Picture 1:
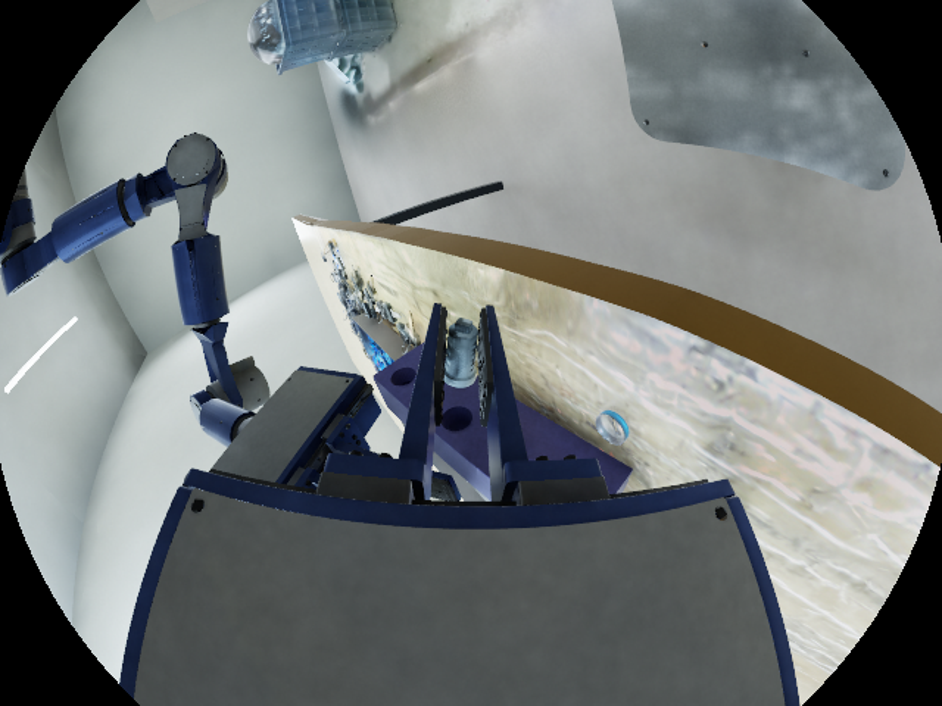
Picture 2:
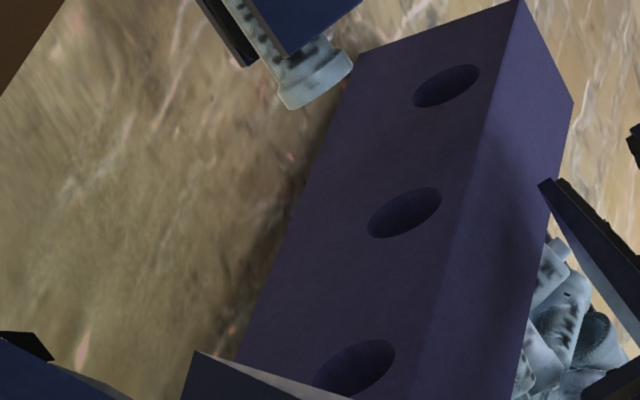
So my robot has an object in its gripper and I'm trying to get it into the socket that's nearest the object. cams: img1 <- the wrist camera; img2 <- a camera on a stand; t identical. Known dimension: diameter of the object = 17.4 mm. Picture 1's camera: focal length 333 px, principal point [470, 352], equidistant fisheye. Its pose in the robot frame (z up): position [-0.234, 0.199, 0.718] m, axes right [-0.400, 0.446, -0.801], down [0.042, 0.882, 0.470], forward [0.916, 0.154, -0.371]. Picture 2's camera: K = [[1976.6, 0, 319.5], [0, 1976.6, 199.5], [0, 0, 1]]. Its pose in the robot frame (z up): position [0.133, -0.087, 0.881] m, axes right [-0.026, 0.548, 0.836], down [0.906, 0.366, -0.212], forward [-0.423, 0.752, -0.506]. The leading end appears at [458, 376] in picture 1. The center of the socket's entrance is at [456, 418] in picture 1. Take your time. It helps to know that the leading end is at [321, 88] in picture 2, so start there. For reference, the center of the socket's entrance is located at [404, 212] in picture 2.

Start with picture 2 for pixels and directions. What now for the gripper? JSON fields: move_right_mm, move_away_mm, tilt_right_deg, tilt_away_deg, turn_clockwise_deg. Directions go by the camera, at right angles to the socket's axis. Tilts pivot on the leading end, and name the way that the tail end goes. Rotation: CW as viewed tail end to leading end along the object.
{"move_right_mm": 2.9, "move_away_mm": -7.1, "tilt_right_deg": 6, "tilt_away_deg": -13, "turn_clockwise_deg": 0}
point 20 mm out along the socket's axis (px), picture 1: [449, 395]
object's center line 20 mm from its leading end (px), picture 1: [461, 345]
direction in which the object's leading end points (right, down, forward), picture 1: [-0.09, 0.78, 0.62]
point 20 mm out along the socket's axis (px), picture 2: [365, 140]
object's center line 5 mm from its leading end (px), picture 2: [308, 69]
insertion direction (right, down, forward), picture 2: [0.45, 0.80, 0.41]
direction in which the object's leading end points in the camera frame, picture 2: [0.56, 0.80, 0.18]
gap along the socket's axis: 33 mm
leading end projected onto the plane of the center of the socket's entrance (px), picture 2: [386, 206]
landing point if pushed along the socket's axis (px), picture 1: [469, 417]
